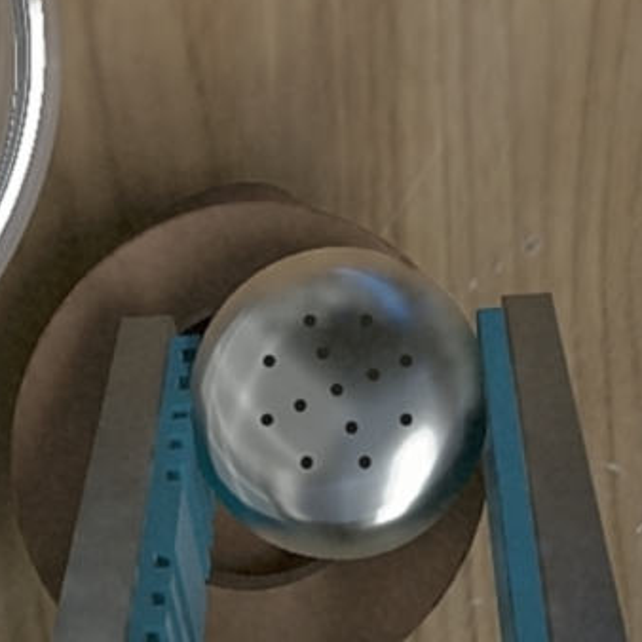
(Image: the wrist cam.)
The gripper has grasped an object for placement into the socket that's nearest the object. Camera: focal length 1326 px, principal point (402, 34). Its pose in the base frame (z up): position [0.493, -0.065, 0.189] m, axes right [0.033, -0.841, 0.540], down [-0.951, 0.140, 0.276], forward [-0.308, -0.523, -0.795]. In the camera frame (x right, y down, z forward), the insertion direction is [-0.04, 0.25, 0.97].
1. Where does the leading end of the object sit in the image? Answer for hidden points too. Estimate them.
(344, 411)
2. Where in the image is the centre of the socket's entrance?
(252, 441)
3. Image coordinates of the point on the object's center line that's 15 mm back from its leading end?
(339, 396)
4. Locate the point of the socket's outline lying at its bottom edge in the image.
(248, 591)
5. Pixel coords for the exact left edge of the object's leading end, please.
(205, 412)
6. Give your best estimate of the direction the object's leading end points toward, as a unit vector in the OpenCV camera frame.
[0.00, 0.38, 0.93]
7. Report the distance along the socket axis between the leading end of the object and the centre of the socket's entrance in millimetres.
Can't tell exactly from nearly end-on: probably 0 to 15 mm. A look from the side would settle it.
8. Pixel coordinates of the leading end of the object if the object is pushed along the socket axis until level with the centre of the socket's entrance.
(344, 409)
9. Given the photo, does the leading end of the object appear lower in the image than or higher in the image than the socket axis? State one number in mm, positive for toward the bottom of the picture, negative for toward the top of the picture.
-3.8
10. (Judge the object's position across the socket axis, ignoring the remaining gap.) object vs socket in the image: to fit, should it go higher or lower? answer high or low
low
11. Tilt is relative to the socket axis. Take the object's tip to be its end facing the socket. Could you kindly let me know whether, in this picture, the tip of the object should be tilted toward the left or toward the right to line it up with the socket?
The tip should be tilted toward the left.
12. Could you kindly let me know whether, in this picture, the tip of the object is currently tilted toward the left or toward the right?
The tip is tilted toward the right.
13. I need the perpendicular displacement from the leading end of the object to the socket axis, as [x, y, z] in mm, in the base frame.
[-3.3, 10.9, -4.1]
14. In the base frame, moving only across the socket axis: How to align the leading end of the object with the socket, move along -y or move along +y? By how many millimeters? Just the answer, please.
10.9 mm +y
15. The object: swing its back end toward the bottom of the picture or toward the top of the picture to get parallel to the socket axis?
down
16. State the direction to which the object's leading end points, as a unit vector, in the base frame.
[-0.64, -0.43, -0.63]
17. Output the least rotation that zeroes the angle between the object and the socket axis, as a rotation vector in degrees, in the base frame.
[2, -7, 3]
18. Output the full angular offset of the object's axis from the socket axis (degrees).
8
